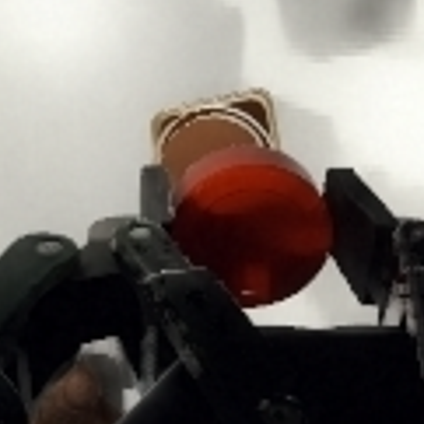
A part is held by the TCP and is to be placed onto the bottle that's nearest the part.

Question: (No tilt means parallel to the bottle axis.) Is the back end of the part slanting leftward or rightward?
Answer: It slants rightward.
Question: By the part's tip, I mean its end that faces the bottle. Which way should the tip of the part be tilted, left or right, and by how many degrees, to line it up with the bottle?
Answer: Right, 9 degrees
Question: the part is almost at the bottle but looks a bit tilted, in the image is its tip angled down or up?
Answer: its tip is angled up.
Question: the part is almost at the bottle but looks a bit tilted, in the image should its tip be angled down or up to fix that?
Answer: its tip should be angled down.
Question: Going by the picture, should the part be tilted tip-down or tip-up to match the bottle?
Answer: tip-down
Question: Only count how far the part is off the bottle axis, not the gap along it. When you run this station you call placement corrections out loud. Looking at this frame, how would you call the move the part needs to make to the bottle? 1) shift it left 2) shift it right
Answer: 1
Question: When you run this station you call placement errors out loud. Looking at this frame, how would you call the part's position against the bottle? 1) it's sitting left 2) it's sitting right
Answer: 2
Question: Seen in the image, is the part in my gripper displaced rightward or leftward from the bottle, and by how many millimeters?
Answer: Rightward, 10 mm
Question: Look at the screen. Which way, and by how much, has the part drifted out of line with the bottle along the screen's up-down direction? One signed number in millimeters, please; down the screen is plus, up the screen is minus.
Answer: +12 mm
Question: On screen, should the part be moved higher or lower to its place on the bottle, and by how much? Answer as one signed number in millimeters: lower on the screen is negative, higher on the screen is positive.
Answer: +12 mm
